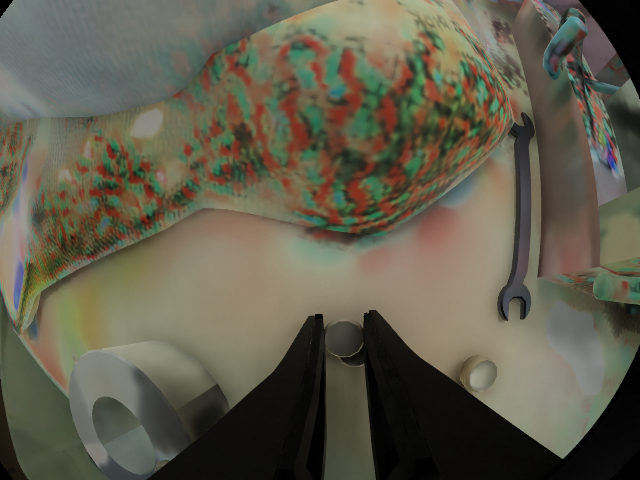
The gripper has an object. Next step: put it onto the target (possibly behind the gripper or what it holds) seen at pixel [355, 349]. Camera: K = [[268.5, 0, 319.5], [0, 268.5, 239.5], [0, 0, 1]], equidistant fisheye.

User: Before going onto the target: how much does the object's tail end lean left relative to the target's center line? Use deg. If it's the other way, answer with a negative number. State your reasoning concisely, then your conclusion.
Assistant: Leading end at x=343, y=335
10 mm back along its center line: x=344, y=343
If it were straight, that would be at x=344, y=339
The difference has a component of 0.3 px right
At about 2.84 px/mm, that's 0.3 / 2.84 = 0.1 mm
Its tail end leans asin(0.1 / 10) = 1° that way, so its leading end points left
So: -1

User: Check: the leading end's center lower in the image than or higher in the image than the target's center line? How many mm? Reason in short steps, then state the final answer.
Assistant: Leading end at x=343, y=335, target at x=355, y=349
Gap along the axis ≈ 6.2 mm
Pushed straight on, it lands at x=343, y=333
Its miss has a component of 16.5 px up in the image
Scale that way ≈ 2.34 px/mm
Offset = 16.5 / 2.34 = 7.1 mm
So: Higher, 7.1 mm

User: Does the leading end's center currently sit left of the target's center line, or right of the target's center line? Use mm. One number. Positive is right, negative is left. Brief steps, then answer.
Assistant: Leading end at x=343, y=335, target at x=355, y=349
Gap along the axis ≈ 6.2 mm
Pushed straight on, it lands at x=343, y=333
Its miss has a component of 12.1 px left
Scale that way ≈ 2.43 px/mm
Offset = 12.1 / 2.43 = 5.0 mm
So: -5.0

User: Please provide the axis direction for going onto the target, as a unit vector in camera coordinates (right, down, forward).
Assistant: [0.07, 0.21, 0.98]

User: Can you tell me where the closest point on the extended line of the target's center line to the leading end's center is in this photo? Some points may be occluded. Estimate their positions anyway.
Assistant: x=356, y=352
